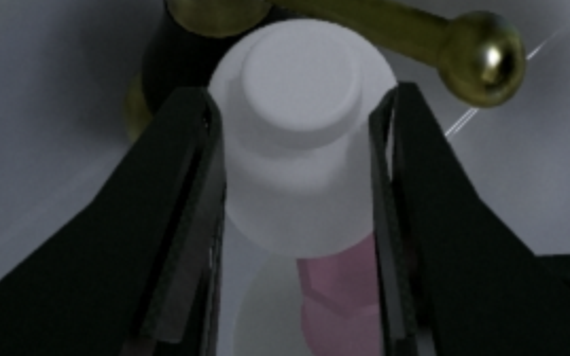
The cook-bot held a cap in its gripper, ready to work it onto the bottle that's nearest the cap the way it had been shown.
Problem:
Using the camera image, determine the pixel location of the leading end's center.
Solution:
(307, 173)
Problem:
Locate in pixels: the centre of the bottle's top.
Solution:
(359, 258)
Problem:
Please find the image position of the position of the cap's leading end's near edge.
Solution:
(320, 257)
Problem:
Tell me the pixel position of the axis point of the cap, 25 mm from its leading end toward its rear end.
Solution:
(302, 91)
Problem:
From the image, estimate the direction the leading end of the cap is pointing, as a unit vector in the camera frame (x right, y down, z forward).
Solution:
[-0.04, 0.41, 0.91]
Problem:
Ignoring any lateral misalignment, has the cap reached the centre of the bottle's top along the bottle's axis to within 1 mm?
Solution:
no
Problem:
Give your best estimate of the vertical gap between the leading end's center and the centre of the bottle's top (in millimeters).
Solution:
10.7 mm
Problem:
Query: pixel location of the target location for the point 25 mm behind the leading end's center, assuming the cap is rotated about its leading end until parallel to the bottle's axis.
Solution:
(287, 70)
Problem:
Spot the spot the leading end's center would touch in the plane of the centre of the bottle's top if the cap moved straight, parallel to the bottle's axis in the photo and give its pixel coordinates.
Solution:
(314, 211)
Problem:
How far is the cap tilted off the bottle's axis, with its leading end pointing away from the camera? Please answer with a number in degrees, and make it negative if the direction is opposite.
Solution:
+7
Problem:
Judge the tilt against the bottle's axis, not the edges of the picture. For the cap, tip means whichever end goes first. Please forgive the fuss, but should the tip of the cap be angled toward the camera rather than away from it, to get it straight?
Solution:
Yes
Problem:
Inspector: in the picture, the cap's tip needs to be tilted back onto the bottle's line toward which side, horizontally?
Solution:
Right
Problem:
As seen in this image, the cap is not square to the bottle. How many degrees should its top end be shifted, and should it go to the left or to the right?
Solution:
3 degrees, to the left
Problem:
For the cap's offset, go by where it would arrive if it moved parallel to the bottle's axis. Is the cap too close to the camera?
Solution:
No.
